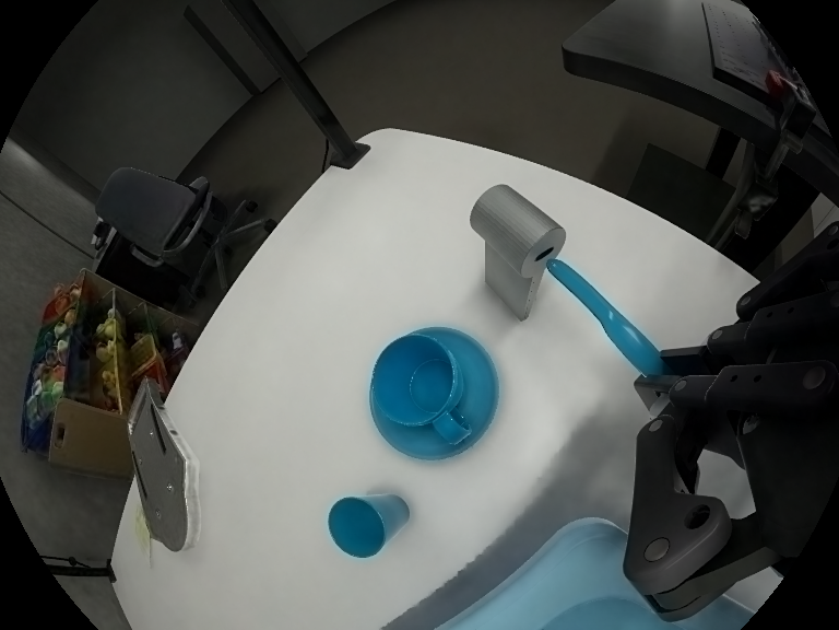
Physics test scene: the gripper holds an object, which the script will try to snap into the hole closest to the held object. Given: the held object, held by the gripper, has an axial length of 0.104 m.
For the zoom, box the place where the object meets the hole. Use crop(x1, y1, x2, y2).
crop(500, 240, 610, 350)
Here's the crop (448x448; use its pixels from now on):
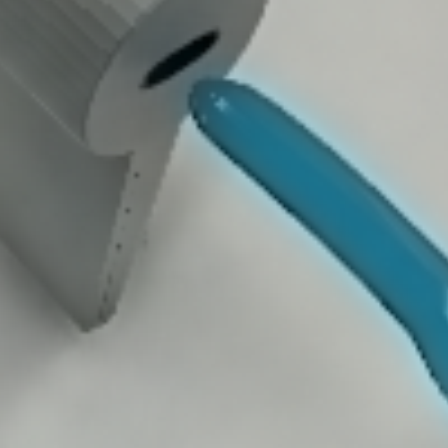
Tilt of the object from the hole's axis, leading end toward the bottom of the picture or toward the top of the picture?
Down
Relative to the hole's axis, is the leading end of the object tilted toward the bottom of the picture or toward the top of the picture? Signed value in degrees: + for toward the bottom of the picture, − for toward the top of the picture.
2
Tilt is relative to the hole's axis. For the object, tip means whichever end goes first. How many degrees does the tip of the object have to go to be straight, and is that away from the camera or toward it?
7°, toward the camera
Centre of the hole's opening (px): (181, 59)
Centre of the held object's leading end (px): (199, 84)
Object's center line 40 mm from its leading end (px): (411, 277)
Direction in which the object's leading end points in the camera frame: [-0.45, -0.66, 0.60]
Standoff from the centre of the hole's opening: 3.7 mm
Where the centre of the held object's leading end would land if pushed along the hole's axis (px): (180, 67)
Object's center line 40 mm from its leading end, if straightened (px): (409, 291)
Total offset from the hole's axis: 1.9 mm
